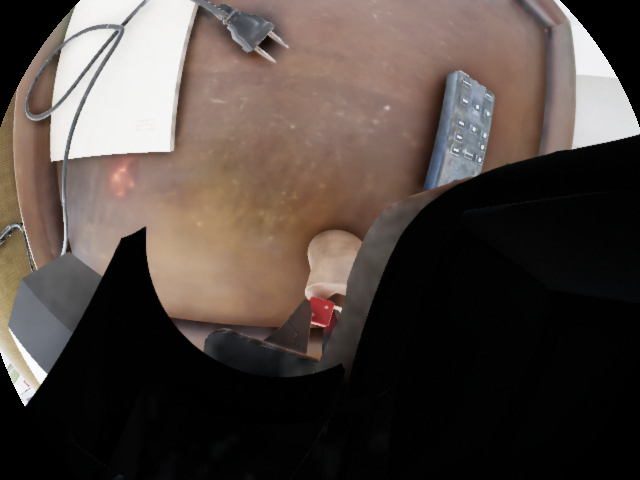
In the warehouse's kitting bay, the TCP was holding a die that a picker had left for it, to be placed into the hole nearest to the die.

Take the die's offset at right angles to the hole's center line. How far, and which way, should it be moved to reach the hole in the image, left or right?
12.8 mm right

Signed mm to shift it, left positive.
-12.8 mm

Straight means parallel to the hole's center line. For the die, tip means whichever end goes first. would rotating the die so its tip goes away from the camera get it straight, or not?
yes

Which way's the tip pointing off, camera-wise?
Toward the camera.

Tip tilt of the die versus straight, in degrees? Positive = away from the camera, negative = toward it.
-11°
